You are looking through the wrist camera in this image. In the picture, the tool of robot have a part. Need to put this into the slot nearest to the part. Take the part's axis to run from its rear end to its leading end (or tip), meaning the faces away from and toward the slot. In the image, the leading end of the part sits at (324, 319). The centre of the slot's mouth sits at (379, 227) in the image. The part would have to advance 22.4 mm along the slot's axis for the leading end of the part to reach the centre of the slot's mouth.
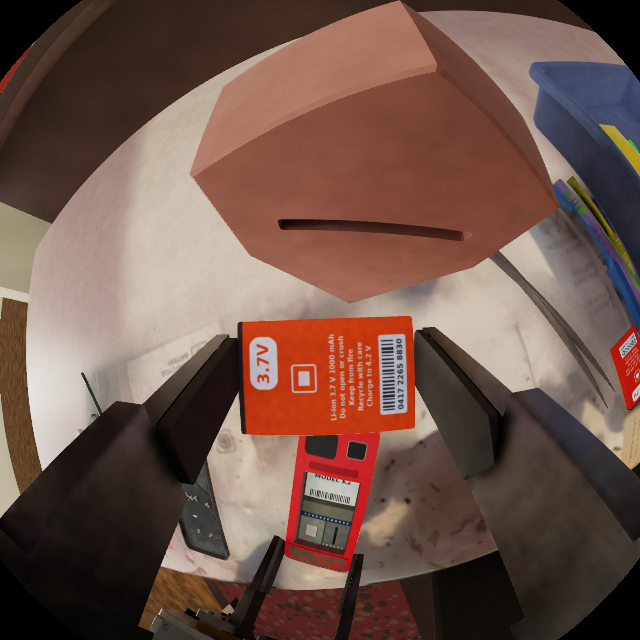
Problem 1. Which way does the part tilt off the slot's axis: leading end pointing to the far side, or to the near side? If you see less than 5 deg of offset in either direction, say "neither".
neither
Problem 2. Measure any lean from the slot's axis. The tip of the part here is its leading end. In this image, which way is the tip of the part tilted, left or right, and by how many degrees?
Left, 4 degrees
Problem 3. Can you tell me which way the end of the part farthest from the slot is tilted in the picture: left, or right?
Right
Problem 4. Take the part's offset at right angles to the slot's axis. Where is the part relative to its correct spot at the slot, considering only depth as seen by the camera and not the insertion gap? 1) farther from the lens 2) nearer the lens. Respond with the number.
1
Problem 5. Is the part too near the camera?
No
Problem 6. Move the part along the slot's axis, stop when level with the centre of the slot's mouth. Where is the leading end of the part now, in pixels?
(327, 248)
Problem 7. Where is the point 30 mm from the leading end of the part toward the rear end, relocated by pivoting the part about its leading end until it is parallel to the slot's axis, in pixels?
(320, 420)
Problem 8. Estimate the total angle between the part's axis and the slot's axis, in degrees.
4 deg
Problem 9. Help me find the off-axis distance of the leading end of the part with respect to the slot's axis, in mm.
20.7 mm
